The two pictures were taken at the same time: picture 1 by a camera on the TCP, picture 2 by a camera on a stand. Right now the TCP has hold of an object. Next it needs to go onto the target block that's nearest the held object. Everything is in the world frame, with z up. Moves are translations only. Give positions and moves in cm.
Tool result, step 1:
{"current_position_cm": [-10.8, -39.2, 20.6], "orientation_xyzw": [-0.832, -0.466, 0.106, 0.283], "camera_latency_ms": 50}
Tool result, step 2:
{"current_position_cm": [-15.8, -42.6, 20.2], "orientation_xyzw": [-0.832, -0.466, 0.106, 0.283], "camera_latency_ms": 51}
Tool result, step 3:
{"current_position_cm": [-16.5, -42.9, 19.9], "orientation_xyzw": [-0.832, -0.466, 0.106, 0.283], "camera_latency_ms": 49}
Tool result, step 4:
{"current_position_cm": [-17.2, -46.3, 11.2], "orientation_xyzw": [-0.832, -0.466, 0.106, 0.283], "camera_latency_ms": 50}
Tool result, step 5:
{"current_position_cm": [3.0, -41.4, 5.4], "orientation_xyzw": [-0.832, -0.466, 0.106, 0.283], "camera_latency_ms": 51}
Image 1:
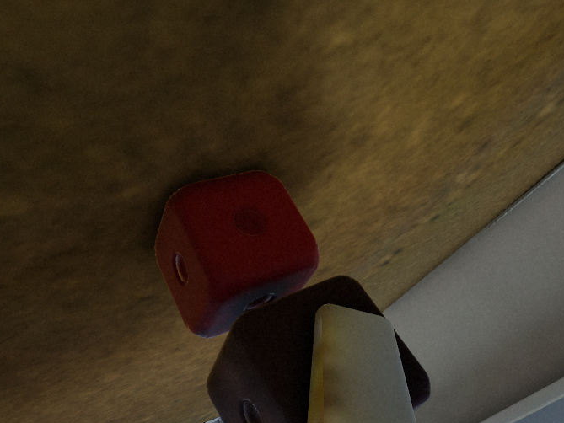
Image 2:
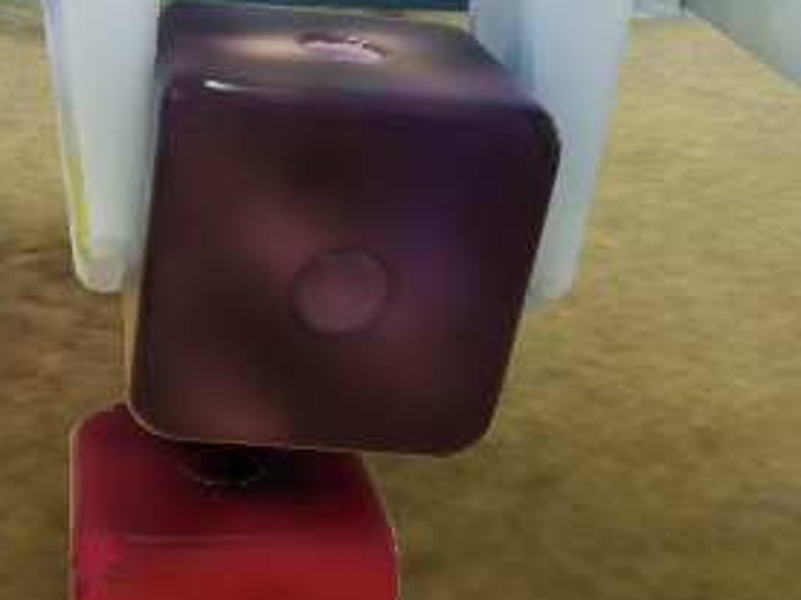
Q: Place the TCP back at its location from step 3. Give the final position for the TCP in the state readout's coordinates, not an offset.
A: [-16.5, -42.9, 19.9]
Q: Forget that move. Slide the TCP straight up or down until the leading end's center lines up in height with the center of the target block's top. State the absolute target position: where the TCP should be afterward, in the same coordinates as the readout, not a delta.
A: [3.0, -41.4, 4.5]
